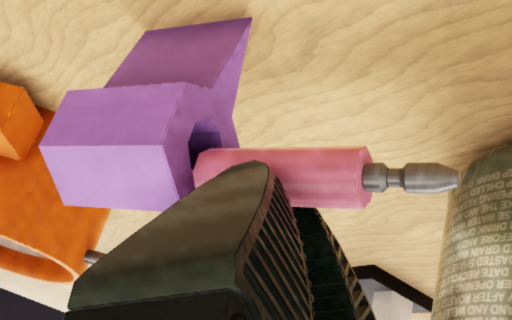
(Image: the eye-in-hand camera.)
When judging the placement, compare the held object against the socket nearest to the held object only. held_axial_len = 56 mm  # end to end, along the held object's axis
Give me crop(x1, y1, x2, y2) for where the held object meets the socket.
crop(110, 30, 390, 310)
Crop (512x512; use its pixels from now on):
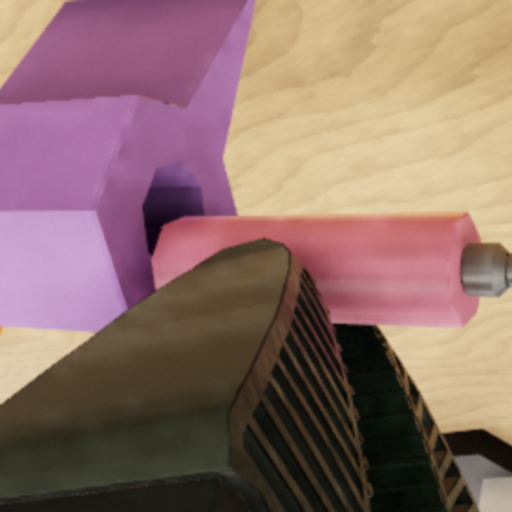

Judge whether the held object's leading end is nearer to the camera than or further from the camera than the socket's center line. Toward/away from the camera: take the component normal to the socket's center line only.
nearer

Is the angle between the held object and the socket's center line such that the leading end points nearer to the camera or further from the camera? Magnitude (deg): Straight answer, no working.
0 degrees

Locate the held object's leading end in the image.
(178, 266)

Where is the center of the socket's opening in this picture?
(175, 217)

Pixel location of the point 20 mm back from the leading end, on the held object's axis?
(319, 268)

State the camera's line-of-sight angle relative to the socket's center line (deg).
56

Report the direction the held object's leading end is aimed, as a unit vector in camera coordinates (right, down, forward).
[-0.88, 0.00, 0.48]

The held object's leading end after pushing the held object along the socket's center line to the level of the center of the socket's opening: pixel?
(167, 266)

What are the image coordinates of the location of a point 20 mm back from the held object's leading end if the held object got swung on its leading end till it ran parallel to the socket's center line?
(319, 269)
